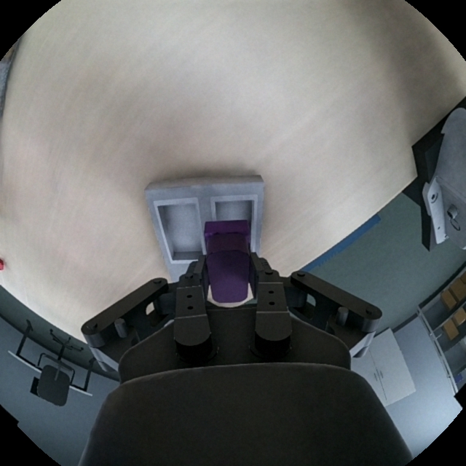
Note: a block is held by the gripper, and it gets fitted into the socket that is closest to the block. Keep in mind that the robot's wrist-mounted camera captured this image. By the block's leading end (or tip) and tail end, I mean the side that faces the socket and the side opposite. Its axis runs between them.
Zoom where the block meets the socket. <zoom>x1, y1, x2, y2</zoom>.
<zoom>170, 170, 310, 310</zoom>
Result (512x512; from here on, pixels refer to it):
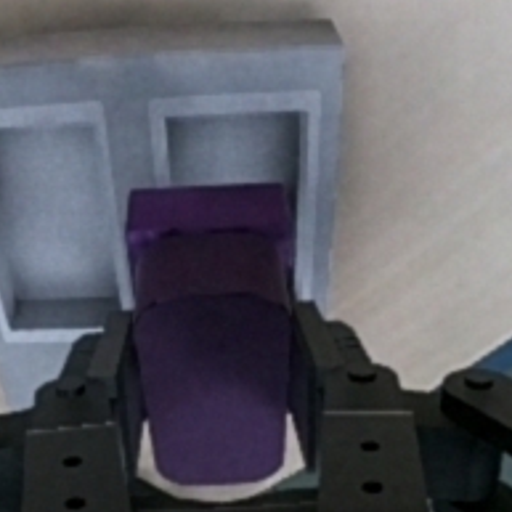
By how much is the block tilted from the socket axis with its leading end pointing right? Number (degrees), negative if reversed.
-0.2
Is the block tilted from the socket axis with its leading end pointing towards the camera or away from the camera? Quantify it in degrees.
1.2° towards
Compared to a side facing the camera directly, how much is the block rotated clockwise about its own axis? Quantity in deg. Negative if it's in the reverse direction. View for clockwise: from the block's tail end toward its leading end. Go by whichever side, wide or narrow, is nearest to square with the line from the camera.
+0.4
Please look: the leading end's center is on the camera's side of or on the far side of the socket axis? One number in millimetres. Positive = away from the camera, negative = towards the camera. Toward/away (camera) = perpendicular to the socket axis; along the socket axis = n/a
+2.5
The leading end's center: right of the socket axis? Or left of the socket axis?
Left
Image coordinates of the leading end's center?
(210, 297)
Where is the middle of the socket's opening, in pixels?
(238, 228)
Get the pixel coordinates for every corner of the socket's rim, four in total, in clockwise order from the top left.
(160, 116), (309, 110), (300, 318), (179, 325)
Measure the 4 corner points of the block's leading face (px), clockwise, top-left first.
(128, 187), (284, 180), (275, 382), (154, 388)
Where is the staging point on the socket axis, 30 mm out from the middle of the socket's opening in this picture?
(245, 308)
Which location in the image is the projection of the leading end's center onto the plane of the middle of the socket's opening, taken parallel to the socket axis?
(208, 238)
